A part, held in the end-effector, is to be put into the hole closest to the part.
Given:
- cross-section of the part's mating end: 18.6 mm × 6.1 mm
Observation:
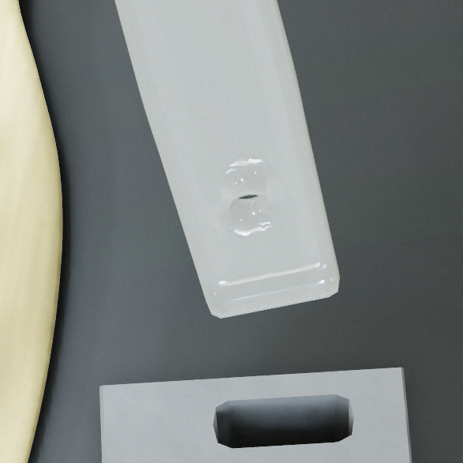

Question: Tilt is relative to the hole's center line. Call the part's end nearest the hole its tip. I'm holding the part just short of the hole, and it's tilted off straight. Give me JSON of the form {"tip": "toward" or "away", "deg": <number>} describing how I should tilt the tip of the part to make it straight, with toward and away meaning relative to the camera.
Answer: {"tip": "away", "deg": 11}
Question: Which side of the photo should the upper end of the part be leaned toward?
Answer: The right.
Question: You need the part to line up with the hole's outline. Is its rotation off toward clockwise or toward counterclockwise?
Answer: It's off toward counterclockwise.
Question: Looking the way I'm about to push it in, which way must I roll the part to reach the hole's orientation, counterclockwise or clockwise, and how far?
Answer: Clockwise, 4°.
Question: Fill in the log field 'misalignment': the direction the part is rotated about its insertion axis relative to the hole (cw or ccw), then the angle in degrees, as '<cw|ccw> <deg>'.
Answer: ccw 4
